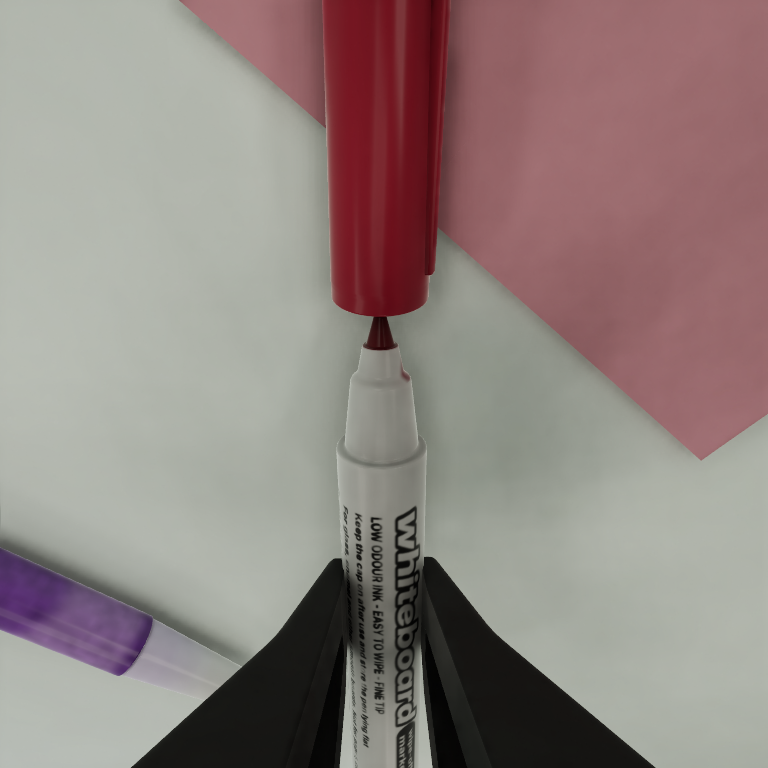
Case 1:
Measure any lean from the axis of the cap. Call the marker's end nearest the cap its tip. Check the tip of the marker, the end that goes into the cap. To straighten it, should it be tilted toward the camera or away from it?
Toward the camera
